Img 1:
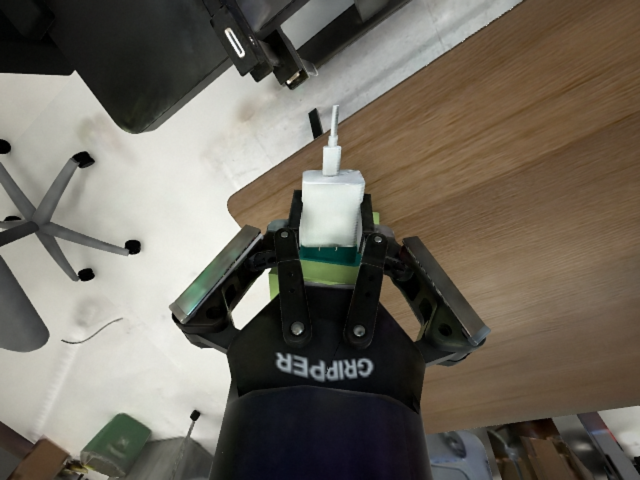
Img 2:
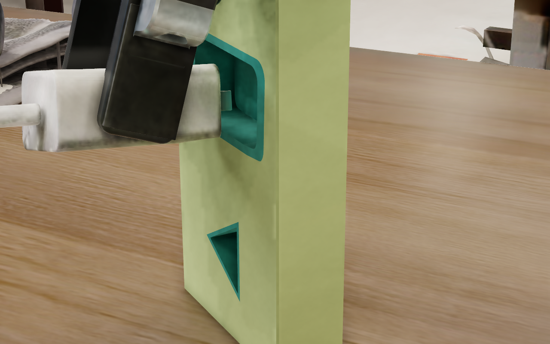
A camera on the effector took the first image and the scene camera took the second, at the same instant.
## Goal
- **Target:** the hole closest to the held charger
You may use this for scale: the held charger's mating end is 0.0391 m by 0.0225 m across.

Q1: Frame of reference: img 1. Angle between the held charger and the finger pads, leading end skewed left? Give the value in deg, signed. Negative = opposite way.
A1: -1

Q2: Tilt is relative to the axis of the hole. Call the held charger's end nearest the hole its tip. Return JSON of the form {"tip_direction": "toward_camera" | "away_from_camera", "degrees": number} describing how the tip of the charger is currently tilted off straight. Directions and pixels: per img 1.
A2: {"tip_direction": "away_from_camera", "degrees": 5}

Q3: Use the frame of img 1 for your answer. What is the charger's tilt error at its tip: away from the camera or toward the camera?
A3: The tip is off by 5° away from the camera.

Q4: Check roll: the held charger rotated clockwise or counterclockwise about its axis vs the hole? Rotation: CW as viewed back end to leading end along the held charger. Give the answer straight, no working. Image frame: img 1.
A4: counterclockwise

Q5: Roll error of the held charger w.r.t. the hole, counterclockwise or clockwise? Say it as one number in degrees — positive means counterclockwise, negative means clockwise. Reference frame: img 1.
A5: 16

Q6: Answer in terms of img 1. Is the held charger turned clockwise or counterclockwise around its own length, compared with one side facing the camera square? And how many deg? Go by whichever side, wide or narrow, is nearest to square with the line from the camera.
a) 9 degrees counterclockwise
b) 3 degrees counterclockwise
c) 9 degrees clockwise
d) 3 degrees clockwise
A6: a

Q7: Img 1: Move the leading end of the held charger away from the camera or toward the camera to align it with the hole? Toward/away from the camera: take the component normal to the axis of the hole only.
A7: toward

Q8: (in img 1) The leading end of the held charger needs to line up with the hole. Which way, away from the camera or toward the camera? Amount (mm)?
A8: toward, 2.5 mm

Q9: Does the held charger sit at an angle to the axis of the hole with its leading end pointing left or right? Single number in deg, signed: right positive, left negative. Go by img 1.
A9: -1

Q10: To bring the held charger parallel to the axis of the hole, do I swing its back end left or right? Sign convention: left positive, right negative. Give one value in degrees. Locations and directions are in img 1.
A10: 1

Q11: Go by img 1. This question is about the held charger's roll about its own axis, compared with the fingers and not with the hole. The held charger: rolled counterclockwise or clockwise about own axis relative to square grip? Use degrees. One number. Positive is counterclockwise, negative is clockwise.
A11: 8

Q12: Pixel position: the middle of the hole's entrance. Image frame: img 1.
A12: (327, 251)

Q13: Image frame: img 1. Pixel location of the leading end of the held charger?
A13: (327, 248)

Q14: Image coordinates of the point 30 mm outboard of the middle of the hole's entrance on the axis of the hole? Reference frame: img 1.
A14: (328, 213)

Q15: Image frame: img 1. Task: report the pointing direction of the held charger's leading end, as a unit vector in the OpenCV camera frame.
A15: [-0.04, 0.83, 0.56]

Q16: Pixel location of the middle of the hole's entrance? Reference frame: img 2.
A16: (224, 92)

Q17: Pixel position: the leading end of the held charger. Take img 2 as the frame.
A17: (222, 100)

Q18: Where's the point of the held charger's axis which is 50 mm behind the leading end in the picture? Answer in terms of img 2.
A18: (60, 109)

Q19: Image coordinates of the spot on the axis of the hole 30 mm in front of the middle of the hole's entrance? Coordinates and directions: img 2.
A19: (131, 106)

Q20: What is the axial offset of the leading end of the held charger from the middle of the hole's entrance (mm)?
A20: 0.9 mm

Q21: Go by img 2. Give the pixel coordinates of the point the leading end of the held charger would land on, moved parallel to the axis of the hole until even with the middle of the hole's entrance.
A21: (225, 100)

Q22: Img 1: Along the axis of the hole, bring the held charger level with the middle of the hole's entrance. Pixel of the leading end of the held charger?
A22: (327, 249)
